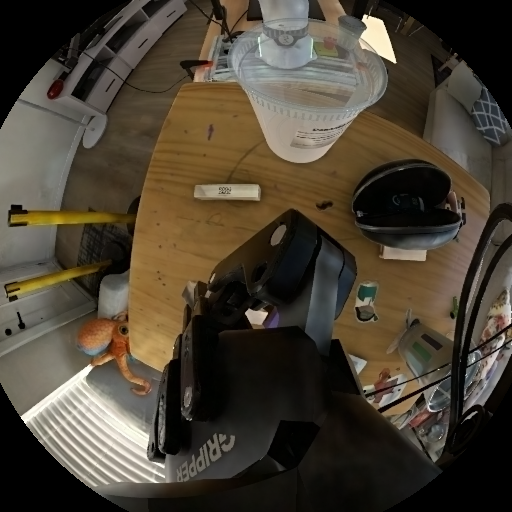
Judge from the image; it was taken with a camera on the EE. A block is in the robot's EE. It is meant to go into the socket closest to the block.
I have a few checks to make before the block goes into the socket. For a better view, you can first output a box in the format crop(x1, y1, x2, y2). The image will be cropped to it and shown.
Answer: crop(170, 250, 310, 390)
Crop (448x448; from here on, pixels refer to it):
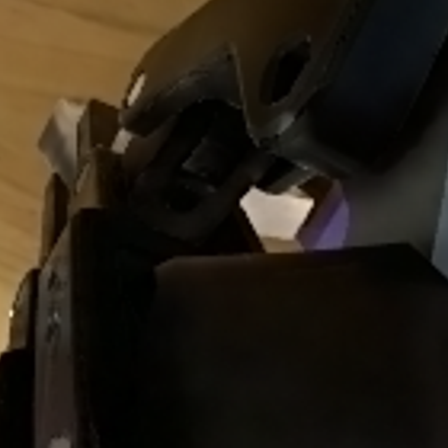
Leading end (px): [278, 200]
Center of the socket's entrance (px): [300, 179]
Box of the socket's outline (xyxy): [270, 134, 335, 228]
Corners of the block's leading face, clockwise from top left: [266, 161], [316, 201], [292, 241], [244, 198]
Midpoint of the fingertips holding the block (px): [108, 161]
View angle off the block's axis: 40.0°
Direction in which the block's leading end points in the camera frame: [0.63, 0.35, 0.69]
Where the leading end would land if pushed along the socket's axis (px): [300, 204]
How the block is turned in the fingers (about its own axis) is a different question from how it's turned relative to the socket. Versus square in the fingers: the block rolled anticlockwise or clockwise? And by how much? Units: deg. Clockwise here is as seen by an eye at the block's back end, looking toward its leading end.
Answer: 1.9° anticlockwise
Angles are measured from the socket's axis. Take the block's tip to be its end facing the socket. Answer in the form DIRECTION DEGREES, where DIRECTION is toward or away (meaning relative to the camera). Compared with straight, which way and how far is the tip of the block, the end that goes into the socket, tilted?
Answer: away 14.0
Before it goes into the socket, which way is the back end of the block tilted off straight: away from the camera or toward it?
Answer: The back end is tilted 14.0° toward the camera.
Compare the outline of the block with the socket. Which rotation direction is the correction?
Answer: Clockwise
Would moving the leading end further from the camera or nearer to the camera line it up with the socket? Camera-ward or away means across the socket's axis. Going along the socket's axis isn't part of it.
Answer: Further
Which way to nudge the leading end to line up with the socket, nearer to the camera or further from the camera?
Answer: Further
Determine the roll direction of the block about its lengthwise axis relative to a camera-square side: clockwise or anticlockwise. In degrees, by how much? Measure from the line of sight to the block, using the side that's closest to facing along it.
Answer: 22.5° clockwise
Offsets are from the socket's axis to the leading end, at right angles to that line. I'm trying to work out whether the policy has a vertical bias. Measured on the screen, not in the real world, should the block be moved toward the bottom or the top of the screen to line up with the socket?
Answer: Top
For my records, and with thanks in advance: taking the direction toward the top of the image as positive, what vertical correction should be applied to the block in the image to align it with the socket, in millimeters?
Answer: +7.7 mm
